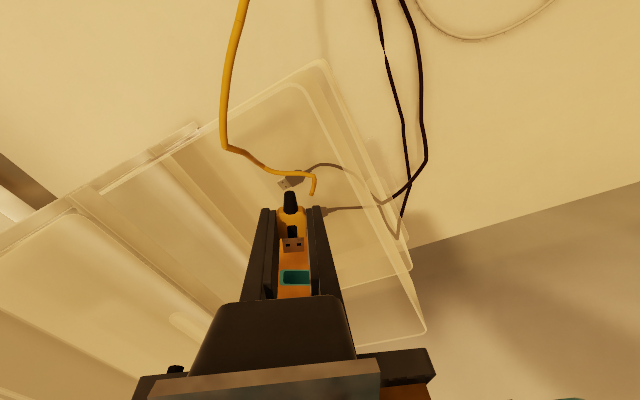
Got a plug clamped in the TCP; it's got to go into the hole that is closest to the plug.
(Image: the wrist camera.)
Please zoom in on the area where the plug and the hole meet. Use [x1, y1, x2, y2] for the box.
[200, 150, 370, 320]
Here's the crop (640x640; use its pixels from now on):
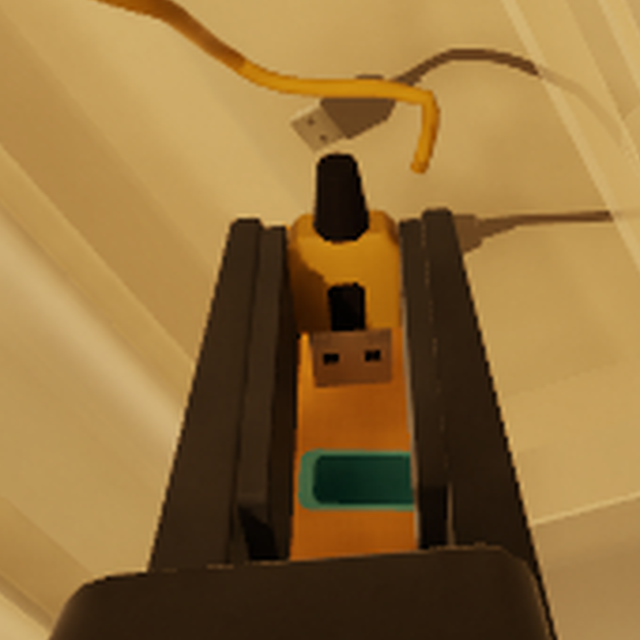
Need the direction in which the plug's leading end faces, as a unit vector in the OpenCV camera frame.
[-0.01, 0.81, 0.59]
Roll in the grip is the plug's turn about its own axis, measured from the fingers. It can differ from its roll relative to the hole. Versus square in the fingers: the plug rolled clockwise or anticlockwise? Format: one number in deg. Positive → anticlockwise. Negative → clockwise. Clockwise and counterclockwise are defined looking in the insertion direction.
1
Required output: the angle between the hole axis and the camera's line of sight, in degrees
38°
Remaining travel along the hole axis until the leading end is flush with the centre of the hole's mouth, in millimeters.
16.2 mm
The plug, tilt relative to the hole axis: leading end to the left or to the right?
right
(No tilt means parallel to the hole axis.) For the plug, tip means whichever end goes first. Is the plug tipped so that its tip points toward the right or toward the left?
Its tip points toward the right.
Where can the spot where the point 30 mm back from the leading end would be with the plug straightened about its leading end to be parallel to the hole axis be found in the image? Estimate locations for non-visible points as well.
[366, 216]
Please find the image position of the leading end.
[353, 374]
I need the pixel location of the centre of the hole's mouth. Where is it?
[371, 479]
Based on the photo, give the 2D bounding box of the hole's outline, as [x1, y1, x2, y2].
[312, 455, 430, 504]
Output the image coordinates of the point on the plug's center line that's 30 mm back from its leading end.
[341, 219]
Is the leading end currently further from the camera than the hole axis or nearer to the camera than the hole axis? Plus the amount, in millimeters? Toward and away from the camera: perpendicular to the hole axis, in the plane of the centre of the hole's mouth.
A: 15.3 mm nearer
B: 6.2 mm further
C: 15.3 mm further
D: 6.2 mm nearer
B
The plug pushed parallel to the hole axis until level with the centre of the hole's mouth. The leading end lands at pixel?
[348, 445]
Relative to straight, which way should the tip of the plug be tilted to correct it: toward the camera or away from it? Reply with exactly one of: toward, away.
toward
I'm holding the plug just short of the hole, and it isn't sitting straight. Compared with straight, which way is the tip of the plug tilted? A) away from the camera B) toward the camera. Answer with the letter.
A
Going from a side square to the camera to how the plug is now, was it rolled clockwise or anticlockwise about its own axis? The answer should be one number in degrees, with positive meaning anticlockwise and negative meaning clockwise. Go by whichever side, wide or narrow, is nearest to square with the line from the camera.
-2
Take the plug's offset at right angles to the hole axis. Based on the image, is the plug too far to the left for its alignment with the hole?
Yes
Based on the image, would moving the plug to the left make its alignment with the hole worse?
Yes
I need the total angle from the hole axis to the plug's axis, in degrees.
7°
